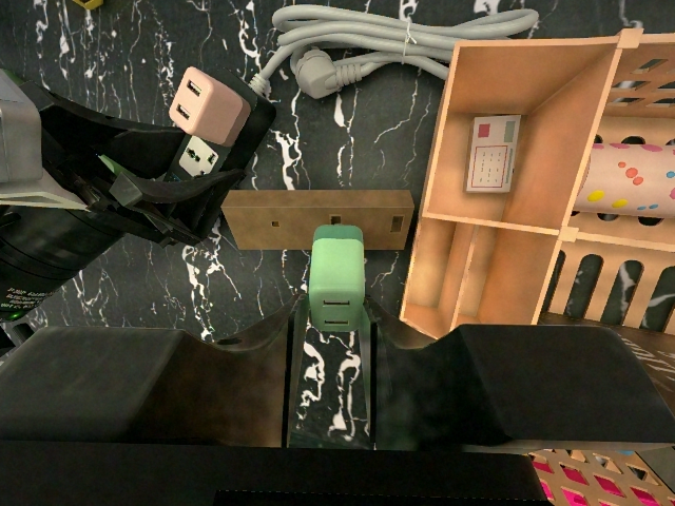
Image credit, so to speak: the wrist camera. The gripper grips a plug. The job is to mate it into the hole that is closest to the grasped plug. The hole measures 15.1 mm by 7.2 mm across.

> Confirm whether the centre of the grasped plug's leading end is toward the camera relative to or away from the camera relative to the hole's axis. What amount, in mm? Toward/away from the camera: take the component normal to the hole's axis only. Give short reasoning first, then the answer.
Leading end at (338, 231), hole at (335, 224)
Gap along the axis ≈ 18.2 mm
Pushed straight in, it lands at (339, 214)
Its miss has a component of 9.8 px toward the camera
Scale that way ≈ 1.09 px/mm
Offset = 9.8 / 1.09 = 9.0 mm
Answer: 9.0 mm toward

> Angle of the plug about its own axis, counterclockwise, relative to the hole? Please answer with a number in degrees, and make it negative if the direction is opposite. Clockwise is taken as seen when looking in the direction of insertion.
-1

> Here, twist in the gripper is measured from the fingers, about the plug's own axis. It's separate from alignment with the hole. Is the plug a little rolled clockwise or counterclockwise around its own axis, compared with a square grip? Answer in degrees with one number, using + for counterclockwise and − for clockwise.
-2

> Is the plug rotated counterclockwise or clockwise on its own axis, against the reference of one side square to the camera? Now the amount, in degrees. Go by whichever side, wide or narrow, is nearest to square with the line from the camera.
0 degrees
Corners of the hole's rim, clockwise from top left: (330, 216), (340, 216), (340, 232), (331, 232)
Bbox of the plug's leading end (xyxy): [333, 223, 343, 240]
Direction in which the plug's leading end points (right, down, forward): [0.02, -0.71, 0.70]
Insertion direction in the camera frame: [0.02, -0.73, 0.69]
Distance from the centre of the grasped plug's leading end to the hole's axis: 9.3 mm
